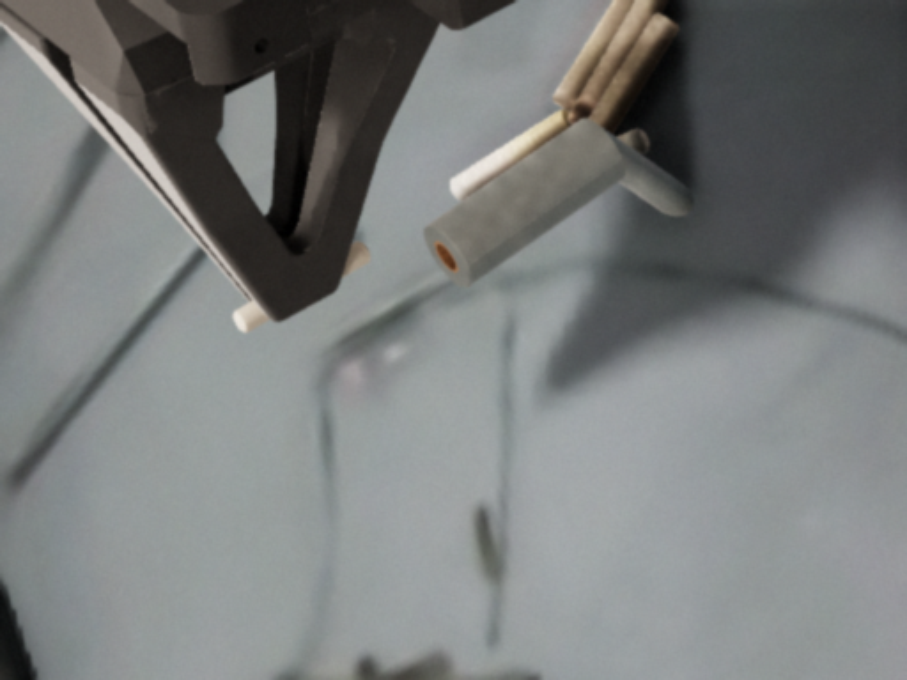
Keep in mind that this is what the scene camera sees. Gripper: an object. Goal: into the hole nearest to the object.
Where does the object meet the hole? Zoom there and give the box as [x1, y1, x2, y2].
[150, 60, 470, 380]
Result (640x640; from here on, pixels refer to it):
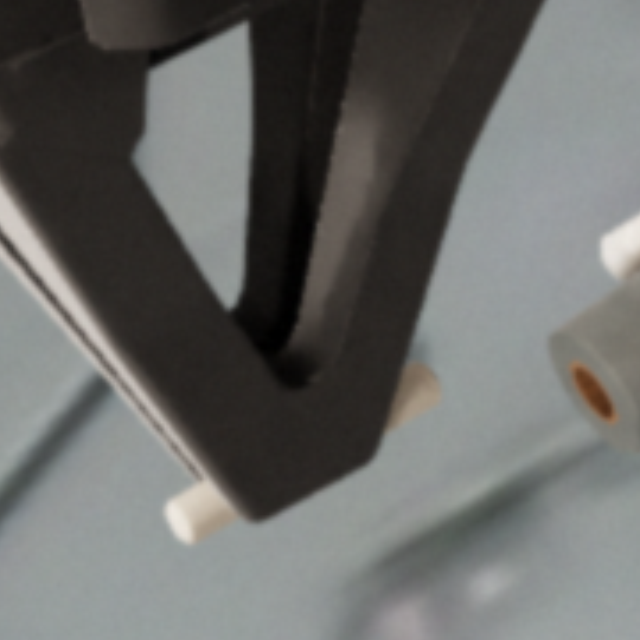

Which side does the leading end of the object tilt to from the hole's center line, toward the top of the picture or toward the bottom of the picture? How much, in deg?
Down, 4°

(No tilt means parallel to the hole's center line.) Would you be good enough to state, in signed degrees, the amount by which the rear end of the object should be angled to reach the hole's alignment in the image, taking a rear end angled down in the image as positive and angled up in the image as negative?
+4°

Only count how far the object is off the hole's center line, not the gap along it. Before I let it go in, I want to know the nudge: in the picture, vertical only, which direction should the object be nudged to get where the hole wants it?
Down

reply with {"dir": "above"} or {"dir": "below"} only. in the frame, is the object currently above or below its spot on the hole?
{"dir": "above"}

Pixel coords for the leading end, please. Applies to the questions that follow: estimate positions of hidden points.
[430, 380]

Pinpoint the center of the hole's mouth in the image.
[593, 393]

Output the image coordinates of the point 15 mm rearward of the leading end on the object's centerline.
[295, 457]

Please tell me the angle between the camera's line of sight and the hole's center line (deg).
72°

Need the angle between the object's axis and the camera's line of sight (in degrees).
69°

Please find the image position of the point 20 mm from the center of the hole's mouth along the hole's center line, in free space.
[422, 511]

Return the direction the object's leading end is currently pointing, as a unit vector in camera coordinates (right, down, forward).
[0.80, -0.47, 0.37]

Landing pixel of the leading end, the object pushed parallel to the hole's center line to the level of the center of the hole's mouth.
[538, 307]
